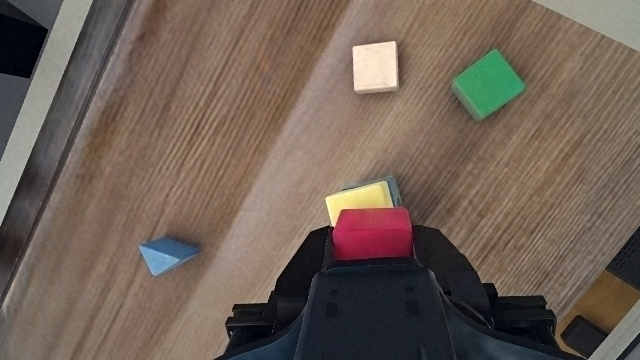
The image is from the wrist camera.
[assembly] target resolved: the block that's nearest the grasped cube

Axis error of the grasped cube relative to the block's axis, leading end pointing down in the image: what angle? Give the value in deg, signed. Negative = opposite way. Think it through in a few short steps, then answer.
Leading end at [375, 237]
10 mm back along its center line: [375, 246]
If it were straight, that would be at [372, 242]
The difference has a component of 3.9 px down in the image
At about 2.27 px/mm, that's 3.9 / 2.27 = 1.7 mm
Its rear end leans asin(1.7 / 10) = 10° that way, so its leading end points up in the image
Answer: -10
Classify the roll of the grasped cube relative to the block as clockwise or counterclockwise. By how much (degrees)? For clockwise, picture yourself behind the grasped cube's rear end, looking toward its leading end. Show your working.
Across its leading end, its midline runs from [342, 238] to [409, 237]
Matched to the block, that would run from [343, 245] to [408, 230]
So it's rolled about 12° clockwise
Answer: 12 deg clockwise
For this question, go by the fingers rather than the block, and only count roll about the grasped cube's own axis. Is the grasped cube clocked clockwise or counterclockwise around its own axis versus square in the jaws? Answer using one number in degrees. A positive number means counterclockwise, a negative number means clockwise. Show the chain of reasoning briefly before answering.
Across its leading end, its midline runs from [342, 238] to [409, 237]
Square in the fingers, that would run from [342, 239] to [409, 236]
So it's rolled about 2° clockwise
Answer: -2
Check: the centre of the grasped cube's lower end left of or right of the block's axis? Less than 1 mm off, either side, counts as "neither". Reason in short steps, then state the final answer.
Leading end at [375, 237], block at [366, 248]
Gap along the axis ≈ 10.8 mm
Pushed straight on, it lands at [378, 233]
Its miss has a component of 11.4 px right
Scale that way ≈ 2.04 px/mm
Offset = 11.4 / 2.04 = 5.6 mm
Answer: right
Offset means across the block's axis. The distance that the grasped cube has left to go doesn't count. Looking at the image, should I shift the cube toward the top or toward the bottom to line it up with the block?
Shift it toward the bottom of the image.
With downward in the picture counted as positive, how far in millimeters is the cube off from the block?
-8.2 mm
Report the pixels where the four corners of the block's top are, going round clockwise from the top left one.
[324, 197], [379, 183], [410, 303], [354, 311]
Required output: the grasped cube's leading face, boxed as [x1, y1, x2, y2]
[340, 206, 410, 267]
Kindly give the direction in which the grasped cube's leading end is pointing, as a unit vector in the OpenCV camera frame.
[0.15, -0.24, 0.96]
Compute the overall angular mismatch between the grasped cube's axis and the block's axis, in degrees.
12
